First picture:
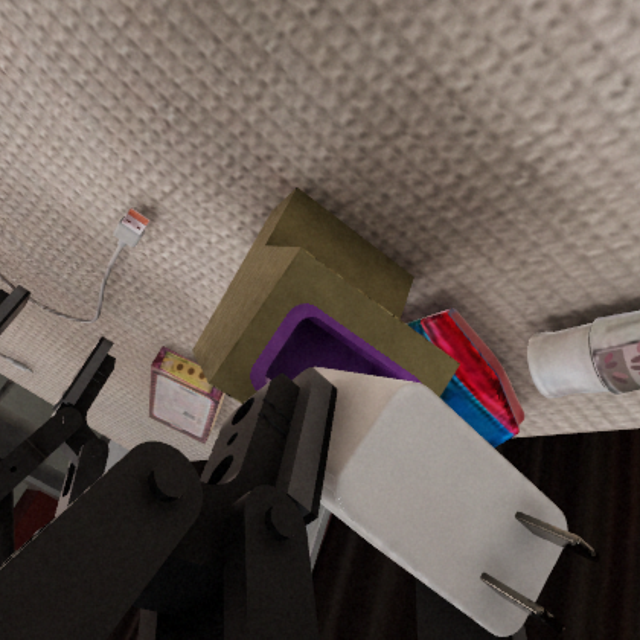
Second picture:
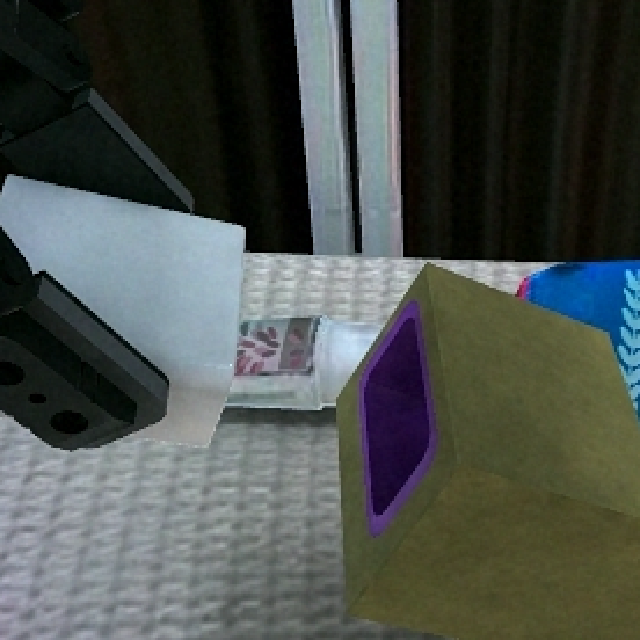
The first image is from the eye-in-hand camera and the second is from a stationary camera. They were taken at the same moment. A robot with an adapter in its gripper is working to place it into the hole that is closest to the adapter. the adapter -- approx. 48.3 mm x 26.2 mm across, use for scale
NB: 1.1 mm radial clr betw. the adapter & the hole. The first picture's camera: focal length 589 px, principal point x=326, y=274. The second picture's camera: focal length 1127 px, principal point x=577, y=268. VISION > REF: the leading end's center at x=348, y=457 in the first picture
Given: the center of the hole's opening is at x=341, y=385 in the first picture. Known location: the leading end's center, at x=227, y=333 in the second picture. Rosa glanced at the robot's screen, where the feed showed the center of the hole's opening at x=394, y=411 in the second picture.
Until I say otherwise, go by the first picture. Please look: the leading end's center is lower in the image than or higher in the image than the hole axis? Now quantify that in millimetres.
6.2 mm lower
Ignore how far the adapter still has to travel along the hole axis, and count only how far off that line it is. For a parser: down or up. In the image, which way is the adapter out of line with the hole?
down
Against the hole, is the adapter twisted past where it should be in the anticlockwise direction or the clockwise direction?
clockwise
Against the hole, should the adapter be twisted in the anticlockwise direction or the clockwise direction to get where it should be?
anticlockwise
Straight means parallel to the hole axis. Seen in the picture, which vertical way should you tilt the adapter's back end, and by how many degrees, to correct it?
Down, 8°
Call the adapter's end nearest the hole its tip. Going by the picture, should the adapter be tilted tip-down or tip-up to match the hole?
tip-up
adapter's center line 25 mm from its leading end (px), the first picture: x=396, y=480
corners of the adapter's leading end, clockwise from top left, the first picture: x=311, y=357, x=438, y=469, x=384, y=555, x=246, y=443
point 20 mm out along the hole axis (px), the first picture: x=362, y=399
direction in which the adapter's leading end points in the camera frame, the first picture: [-0.38, 0.09, 0.92]
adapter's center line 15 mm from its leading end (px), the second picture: x=155, y=320
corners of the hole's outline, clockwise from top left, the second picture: x=413, y=308, x=432, y=446, x=374, y=526, x=362, y=383
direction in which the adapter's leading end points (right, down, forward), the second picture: [0.89, 0.21, 0.40]
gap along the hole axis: 49.0 mm
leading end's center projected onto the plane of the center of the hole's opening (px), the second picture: x=424, y=397
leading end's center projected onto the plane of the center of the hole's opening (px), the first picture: x=299, y=406
